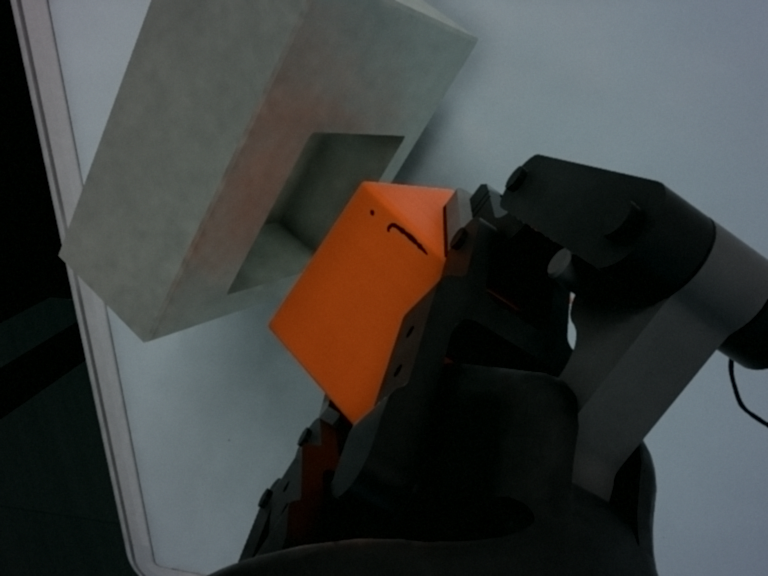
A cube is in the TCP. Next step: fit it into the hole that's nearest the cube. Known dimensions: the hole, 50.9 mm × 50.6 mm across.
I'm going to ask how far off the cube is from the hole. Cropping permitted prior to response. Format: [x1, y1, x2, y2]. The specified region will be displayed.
[160, 70, 490, 400]
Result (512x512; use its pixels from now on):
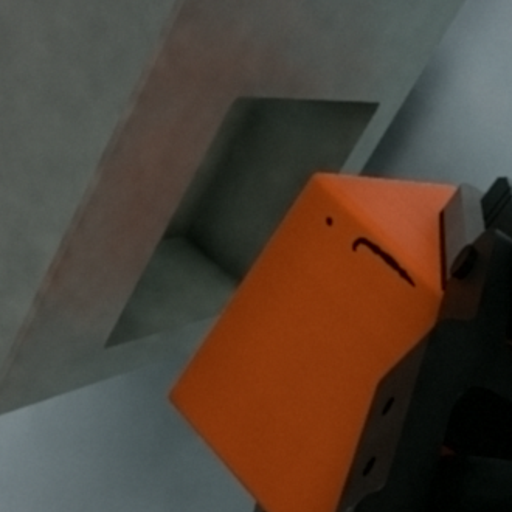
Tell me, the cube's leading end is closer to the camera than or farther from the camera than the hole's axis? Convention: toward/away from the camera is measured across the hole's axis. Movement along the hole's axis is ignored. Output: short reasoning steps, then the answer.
Leading end at (316, 283), hole at (250, 218)
Gap along the axis ≈ 15.1 mm
Pushed straight in, it lands at (258, 234)
Its miss has a component of 16.4 px farther from the camera
Scale that way ≈ 2.1 px/mm
Offset = 16.4 / 2.1 = 7.8 mm
Final answer: Farther
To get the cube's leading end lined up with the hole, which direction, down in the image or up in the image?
Up
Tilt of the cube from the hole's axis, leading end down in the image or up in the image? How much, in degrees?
5° up
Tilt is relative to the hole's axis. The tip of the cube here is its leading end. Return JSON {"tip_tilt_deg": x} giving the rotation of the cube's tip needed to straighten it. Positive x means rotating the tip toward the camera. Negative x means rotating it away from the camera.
{"tip_tilt_deg": 5}
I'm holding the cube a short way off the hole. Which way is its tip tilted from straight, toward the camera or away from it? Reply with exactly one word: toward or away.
away
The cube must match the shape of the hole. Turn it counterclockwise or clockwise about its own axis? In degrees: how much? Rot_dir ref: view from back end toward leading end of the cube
2° counterclockwise
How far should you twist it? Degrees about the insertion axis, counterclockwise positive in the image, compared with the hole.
+2
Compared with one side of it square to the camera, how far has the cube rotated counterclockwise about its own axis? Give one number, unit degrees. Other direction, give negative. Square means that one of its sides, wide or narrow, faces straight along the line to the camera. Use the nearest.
25
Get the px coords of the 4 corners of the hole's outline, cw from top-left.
(235, 96), (381, 102), (260, 302), (101, 349)
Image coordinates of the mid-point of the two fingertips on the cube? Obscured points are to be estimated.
(408, 350)
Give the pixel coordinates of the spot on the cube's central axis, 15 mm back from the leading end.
(369, 338)
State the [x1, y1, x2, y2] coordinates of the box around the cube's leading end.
[162, 168, 452, 397]
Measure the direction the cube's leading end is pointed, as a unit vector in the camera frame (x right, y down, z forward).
[-0.66, -0.67, 0.33]
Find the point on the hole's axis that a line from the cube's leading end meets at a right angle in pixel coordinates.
(310, 269)
